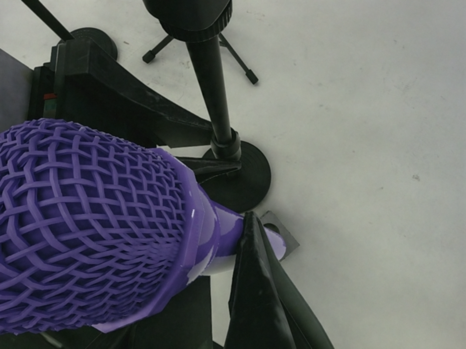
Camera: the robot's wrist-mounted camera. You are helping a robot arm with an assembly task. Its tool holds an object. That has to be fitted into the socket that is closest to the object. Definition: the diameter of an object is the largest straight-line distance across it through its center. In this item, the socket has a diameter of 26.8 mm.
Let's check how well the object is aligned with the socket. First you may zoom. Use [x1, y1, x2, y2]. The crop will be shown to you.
[240, 190, 340, 290]
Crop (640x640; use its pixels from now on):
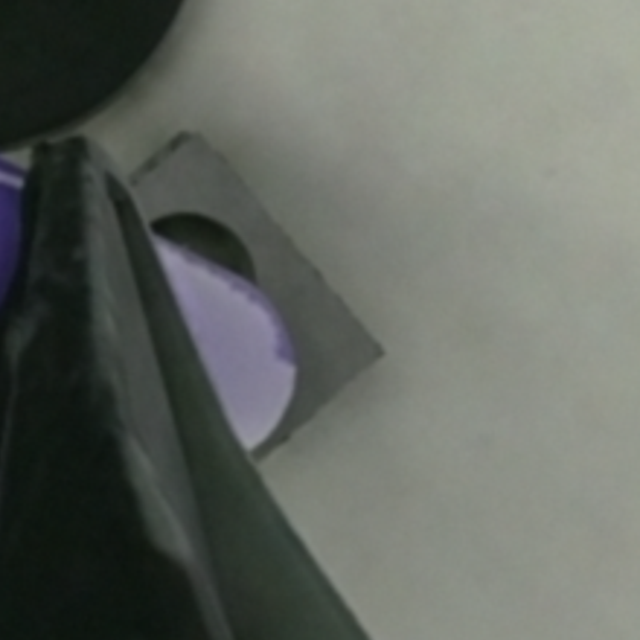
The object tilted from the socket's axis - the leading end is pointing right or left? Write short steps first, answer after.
Leading end at [226, 364]
10 mm back along its center line: [214, 362]
If it were straight, that would be at [235, 373]
The difference has a component of 20.2 px left
At about 5.69 px/mm, that's 20.2 / 5.69 = 3.6 mm
Its rear end leans asin(3.6 / 10) = 21° that way, so its leading end points right
=> right
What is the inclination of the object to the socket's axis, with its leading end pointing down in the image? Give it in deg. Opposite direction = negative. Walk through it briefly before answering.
Leading end at [226, 364]
10 mm back along its center line: [214, 362]
If it were straight, that would be at [235, 373]
The difference has a component of 9.7 px up in the image
At about 5.95 px/mm, that's 9.7 / 5.95 = 1.6 mm
Its rear end leans asin(1.6 / 10) = 9° that way, so its leading end points down in the image
=> +9
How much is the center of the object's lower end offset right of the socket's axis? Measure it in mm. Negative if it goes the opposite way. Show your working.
Leading end at [226, 364], socket at [188, 282]
Gap along the axis ≈ 12.2 mm
Pushed straight in, it lands at [216, 355]
Its miss has a component of 25.5 px right
Scale that way ≈ 5.16 px/mm
Offset = 25.5 / 5.16 = 4.9 mm
=> +4.9
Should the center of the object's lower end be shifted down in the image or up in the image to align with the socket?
up
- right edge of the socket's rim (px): [257, 282]
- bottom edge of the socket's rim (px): [191, 354]
